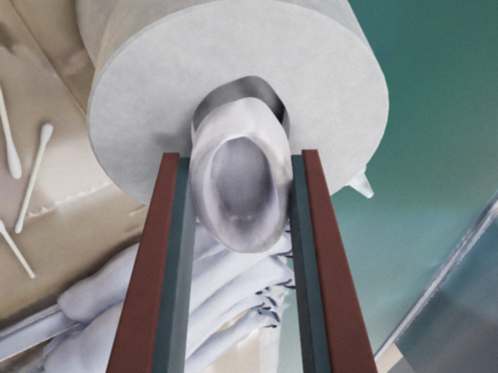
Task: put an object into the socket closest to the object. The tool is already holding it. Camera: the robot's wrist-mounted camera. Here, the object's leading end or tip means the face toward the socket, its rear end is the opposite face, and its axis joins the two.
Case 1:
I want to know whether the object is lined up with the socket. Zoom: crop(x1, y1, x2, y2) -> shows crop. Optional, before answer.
crop(130, 0, 400, 270)
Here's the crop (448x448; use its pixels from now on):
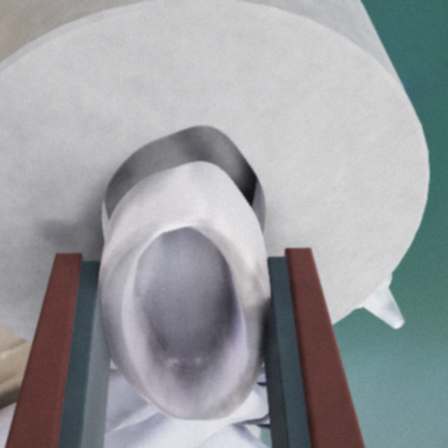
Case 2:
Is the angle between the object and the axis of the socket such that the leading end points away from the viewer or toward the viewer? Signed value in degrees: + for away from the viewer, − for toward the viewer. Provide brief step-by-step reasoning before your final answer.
If it were straight, the object would be seen about 48° from end-on
It's seen about 45° from end-on
Its rear end leans 48 - 45 = 3° toward the viewer, so its leading end points away from the viewer
=> 3
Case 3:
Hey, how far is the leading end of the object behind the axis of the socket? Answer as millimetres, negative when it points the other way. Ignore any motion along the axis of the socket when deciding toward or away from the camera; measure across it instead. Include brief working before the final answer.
Leading end at (185, 268), socket at (185, 237)
Gap along the axis ≈ 5.7 mm
Pushed straight in, it lands at (183, 245)
Its miss has a component of 7.5 px away from the viewer
Scale that way ≈ 3.82 px/mm
Offset = 7.5 / 3.82 = 2.0 mm
=> 2.0
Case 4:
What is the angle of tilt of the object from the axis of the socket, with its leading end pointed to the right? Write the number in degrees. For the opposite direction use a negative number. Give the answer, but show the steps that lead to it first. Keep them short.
Leading end at (185, 268)
10 mm back along its center line: (185, 309)
If it were straight, that would be at (190, 310)
The difference has a component of 4.6 px to the left
At about 5.84 px/mm, that's 4.6 / 5.84 = 0.8 mm
Its rear end leans asin(0.8 / 10) = 5° that way, so its leading end points to the right
=> 5
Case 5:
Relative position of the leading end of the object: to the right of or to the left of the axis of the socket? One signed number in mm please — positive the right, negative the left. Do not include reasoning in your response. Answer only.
-0.5
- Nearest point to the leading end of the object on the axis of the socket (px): (187, 260)
